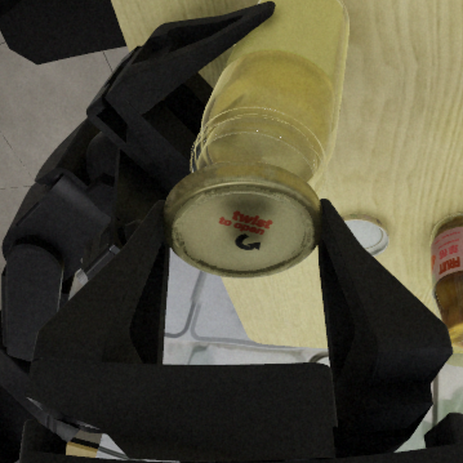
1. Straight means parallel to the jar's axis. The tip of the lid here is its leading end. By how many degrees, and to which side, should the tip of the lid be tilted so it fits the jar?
11° to the right
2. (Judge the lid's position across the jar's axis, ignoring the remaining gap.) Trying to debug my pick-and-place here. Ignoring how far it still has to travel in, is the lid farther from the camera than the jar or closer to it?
Farther
